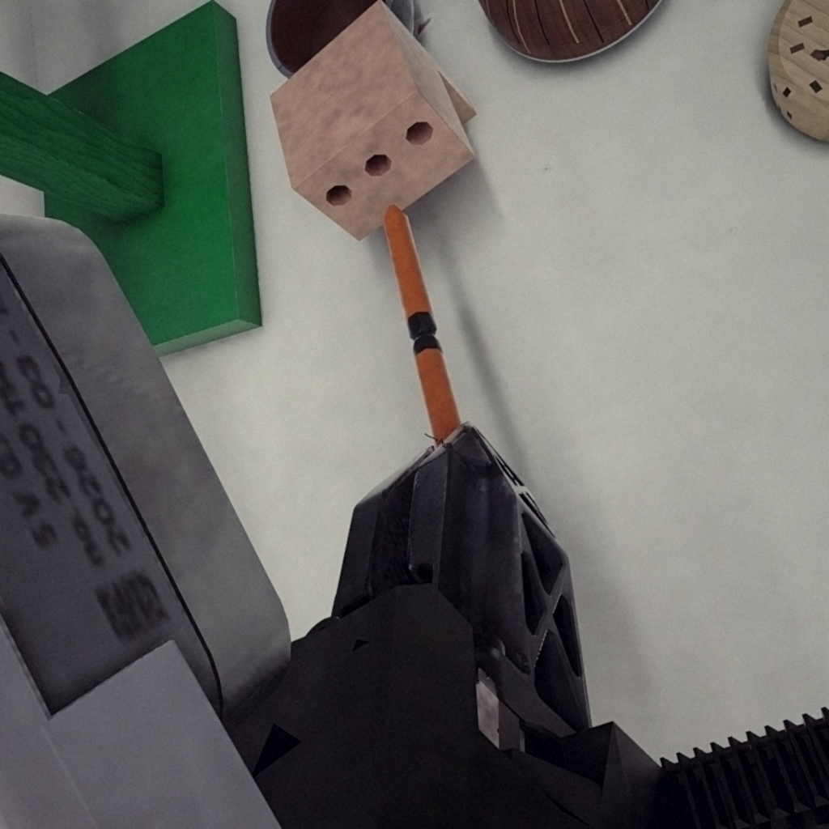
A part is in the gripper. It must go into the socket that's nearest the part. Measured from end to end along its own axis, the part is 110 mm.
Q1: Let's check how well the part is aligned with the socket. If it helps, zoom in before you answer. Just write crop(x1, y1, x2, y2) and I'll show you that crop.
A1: crop(300, 100, 490, 290)
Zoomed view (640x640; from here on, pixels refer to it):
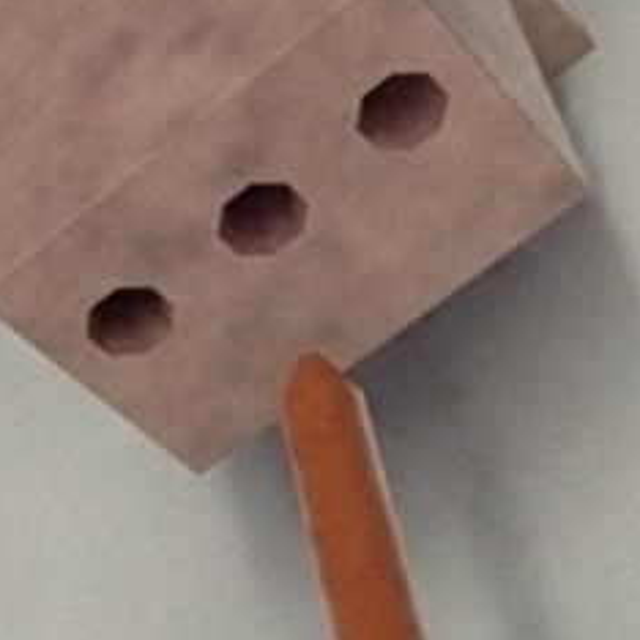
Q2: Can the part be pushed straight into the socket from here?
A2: Not yet. Swing the part's tail end 3 deg right and 10 deg away from the camera, pivoting on its leading end. Then push it straight in.
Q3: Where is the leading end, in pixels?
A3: (311,364)
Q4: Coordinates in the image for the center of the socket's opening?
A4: (262,219)
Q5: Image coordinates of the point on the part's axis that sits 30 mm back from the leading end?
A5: (366,586)
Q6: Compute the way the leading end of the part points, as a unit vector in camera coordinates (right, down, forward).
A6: [-0.16, -0.75, 0.64]
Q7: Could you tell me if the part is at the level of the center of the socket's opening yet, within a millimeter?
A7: No
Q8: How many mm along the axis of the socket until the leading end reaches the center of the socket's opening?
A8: 18.8 mm
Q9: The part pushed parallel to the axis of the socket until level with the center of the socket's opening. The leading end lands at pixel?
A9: (262,217)
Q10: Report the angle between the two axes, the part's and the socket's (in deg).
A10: 10 deg
